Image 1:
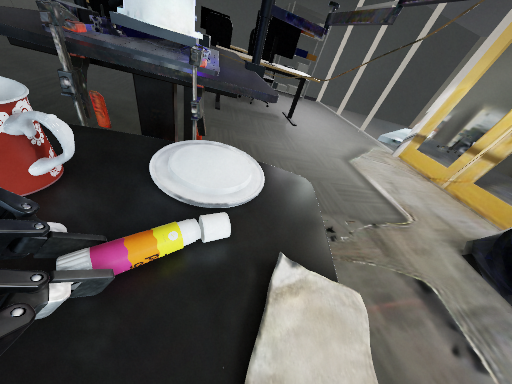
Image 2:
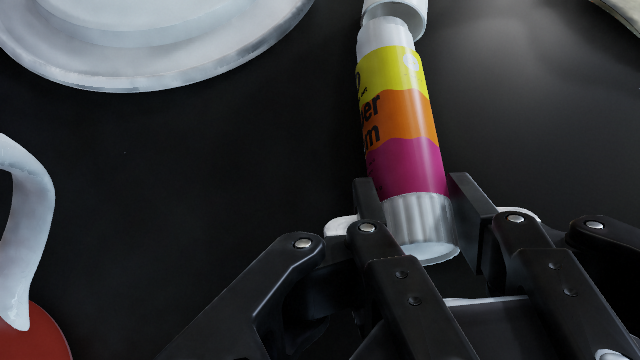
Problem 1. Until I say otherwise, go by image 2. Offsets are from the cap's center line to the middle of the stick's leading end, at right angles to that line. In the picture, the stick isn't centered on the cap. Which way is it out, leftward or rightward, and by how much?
Leftward, 3.9 mm

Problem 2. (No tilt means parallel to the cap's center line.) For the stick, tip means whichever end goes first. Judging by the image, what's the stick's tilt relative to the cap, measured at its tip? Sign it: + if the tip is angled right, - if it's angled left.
-13°

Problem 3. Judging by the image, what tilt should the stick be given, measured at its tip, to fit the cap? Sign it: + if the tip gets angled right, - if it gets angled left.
13°

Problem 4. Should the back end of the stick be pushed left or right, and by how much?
Left, 13°

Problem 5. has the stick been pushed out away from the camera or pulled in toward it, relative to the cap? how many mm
pushed out away from the camera, 2.6 mm

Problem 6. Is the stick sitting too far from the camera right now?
Yes

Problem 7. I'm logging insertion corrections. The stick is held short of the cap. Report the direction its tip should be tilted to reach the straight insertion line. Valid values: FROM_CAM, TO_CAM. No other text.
TO_CAM

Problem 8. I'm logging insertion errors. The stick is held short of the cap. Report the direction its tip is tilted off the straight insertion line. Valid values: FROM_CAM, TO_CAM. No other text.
FROM_CAM
